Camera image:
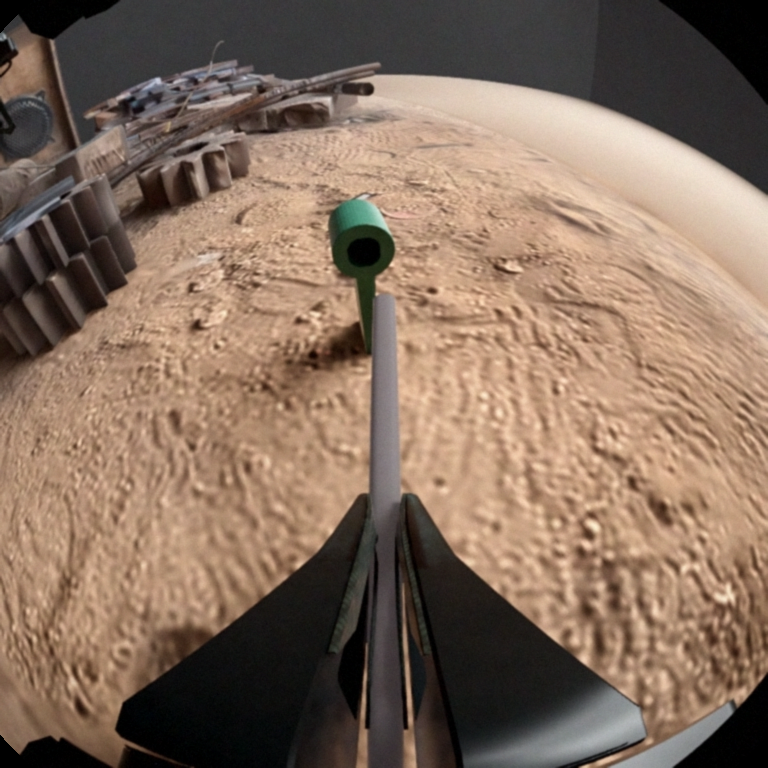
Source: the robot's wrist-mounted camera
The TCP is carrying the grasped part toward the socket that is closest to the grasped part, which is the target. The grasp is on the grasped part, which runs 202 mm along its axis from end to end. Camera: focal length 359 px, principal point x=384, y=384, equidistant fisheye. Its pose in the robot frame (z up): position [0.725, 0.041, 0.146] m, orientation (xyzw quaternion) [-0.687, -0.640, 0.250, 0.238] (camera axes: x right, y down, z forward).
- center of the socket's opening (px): x=364, y=252
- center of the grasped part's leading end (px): x=384, y=302
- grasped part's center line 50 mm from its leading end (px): x=384, y=402
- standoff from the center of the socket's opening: 24.6 mm
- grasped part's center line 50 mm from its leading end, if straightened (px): x=412, y=392
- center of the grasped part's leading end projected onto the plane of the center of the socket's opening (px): x=374, y=272
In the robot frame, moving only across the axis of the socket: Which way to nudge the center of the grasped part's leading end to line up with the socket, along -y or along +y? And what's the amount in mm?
-y, 4.2 mm
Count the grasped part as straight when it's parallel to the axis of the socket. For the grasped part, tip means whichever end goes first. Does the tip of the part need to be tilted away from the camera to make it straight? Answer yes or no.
yes
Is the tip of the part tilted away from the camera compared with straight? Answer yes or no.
no
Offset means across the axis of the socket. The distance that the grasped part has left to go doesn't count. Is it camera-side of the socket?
No.
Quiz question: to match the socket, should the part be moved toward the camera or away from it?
Toward it
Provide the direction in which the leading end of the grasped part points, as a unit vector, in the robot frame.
[-0.99, 0.06, 0.09]
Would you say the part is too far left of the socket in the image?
No
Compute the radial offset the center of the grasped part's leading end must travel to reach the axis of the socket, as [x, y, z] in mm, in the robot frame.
[0.6, -4.2, 11.6]
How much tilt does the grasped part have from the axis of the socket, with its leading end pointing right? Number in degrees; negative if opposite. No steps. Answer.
+11
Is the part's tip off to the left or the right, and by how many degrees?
The right, 11°
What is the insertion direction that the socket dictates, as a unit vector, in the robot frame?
[-0.99, -0.13, 0.00]
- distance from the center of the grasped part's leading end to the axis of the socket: 12.4 mm
